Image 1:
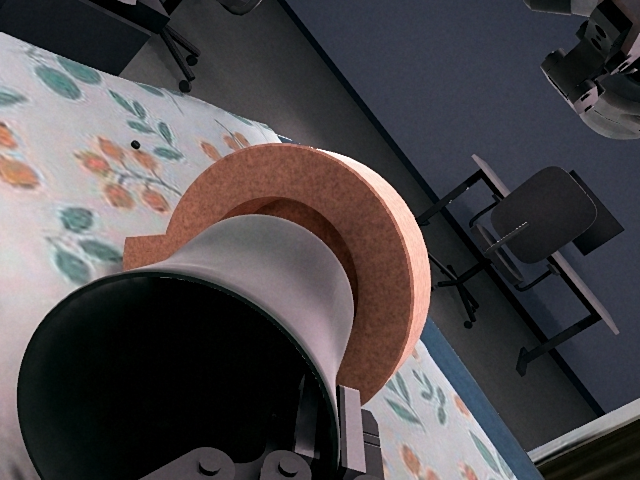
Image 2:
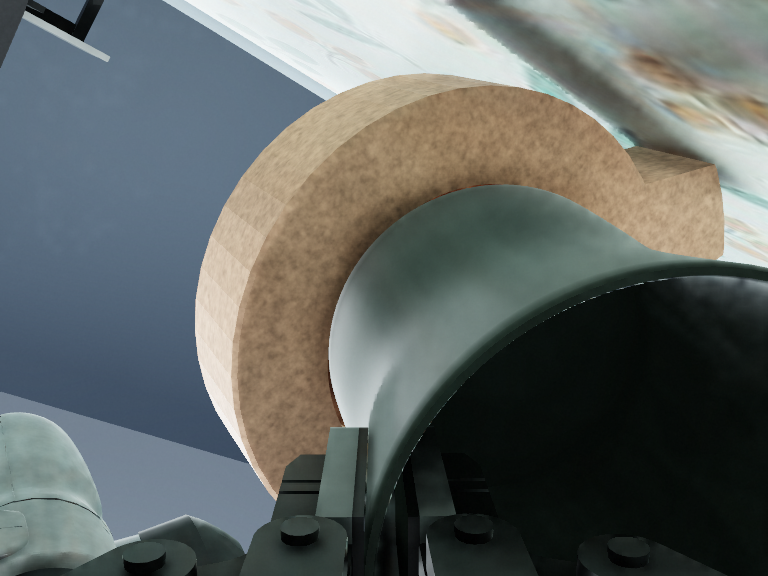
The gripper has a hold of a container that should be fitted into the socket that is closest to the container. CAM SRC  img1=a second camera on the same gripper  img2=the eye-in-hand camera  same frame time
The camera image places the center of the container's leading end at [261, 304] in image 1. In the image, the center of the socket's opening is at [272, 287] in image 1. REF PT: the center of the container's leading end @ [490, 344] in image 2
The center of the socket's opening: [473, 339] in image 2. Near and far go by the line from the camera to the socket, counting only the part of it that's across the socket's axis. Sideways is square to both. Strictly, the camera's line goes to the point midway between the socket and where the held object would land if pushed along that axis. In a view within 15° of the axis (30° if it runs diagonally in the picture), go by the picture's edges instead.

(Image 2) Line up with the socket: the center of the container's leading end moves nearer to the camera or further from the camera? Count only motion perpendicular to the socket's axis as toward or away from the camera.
Further
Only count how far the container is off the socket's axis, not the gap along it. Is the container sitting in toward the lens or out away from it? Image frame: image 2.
in
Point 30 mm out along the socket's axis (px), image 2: [539, 383]
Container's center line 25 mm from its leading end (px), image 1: [245, 326]
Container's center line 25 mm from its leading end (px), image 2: [520, 381]
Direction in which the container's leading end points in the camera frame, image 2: [-0.15, -0.27, 0.95]
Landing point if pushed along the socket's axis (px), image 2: [461, 326]
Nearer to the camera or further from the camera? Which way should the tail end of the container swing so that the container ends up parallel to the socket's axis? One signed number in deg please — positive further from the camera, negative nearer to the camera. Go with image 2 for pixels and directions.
+16
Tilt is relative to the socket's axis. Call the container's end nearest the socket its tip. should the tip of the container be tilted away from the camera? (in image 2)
no
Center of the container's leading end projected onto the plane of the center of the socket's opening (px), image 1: [276, 299]
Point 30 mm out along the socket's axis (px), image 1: [237, 297]
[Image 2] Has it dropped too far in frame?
No
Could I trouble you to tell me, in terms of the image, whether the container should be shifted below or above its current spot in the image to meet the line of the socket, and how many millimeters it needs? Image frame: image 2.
Below, 1.2 mm
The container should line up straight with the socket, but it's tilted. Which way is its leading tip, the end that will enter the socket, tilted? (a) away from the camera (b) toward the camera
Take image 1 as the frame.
a
